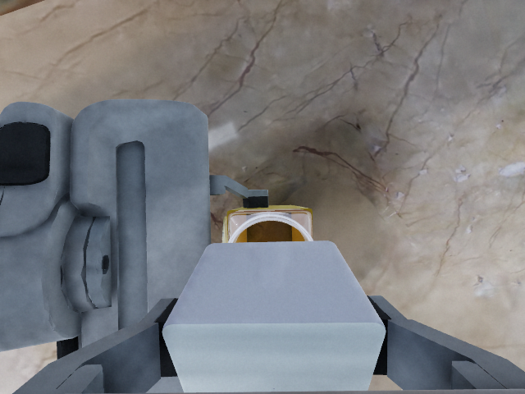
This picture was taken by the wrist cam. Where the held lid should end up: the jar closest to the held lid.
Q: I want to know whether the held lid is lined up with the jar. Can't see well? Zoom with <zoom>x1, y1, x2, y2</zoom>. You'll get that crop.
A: <zoom>150, 134, 410, 394</zoom>
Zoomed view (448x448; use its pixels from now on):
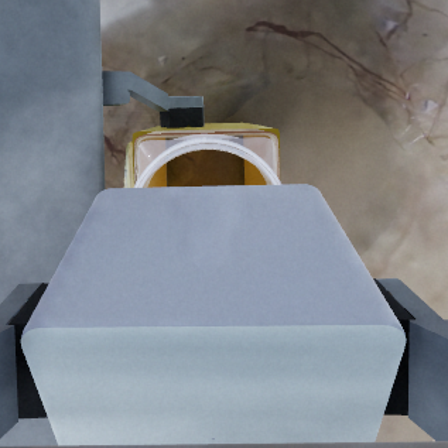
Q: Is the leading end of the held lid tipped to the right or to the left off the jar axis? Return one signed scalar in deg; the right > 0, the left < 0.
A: 1
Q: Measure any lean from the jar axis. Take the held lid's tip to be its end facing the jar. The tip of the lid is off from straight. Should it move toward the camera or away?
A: away
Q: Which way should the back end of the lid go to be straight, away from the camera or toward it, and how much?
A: Toward the camera, 26 degrees.
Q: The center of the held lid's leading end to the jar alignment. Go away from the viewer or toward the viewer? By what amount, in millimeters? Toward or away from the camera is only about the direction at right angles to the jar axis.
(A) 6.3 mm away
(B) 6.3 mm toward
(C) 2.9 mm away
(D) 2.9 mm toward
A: B
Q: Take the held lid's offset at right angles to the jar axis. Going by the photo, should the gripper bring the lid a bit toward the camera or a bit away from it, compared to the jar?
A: A bit toward the camera, 6.3 mm.
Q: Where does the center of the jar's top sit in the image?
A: (208, 225)
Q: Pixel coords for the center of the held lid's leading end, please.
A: (209, 268)
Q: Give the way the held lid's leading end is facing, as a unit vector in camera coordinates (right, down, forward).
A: [0.02, -0.42, 0.91]
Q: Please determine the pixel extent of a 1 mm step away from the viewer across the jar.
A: 3.4
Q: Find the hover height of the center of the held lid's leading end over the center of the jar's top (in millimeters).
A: 15.1
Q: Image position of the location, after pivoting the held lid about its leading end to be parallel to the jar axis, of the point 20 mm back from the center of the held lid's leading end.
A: (211, 310)
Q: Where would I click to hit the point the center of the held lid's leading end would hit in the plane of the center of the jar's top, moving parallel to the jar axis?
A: (208, 247)
